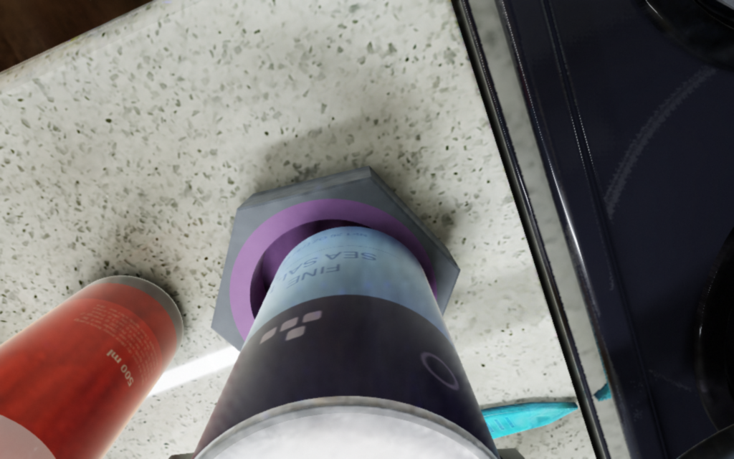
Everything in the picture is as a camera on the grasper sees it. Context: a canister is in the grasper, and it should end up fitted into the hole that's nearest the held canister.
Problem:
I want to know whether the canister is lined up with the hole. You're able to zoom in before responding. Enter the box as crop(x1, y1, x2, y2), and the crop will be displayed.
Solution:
crop(80, 9, 530, 459)
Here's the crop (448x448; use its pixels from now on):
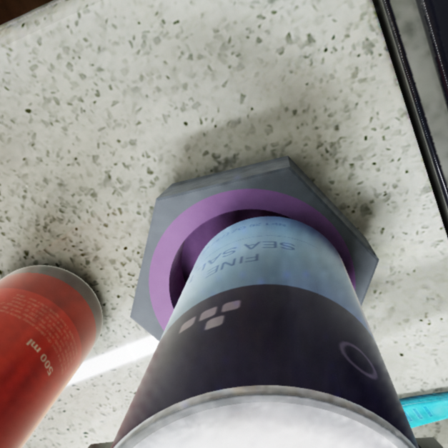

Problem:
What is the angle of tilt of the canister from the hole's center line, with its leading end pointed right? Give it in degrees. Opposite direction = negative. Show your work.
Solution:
Leading end at [269, 292]
50 mm back along its center line: [269, 344]
If it were straight, that would be at [268, 345]
The difference has a component of 1.1 px right
At about 2.38 px/mm, that's 1.1 / 2.38 = 0.5 mm
Its rear end leans asin(0.5 / 50) = 1° that way, so its leading end points left
=> -1

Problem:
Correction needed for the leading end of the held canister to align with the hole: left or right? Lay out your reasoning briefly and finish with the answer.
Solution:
Leading end at [269, 292], hole at [252, 289]
Gap along the axis ≈ 1.7 mm
Pushed straight in, it lands at [269, 290]
Its miss has a component of 17.0 px right
Scale that way ≈ 1.88 px/mm
Offset = 17.0 / 1.88 = 9.0 mm
=> left

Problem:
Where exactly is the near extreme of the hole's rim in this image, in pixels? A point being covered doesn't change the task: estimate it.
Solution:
[257, 209]

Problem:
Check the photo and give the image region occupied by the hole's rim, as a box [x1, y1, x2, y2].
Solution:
[169, 209, 335, 361]

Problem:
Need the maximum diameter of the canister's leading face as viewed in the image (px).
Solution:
158 px

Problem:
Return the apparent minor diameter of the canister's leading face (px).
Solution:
144 px

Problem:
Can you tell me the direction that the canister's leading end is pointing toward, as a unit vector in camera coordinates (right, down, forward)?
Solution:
[-0.03, -0.28, 0.96]

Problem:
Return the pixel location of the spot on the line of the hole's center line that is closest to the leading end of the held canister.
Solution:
[252, 290]
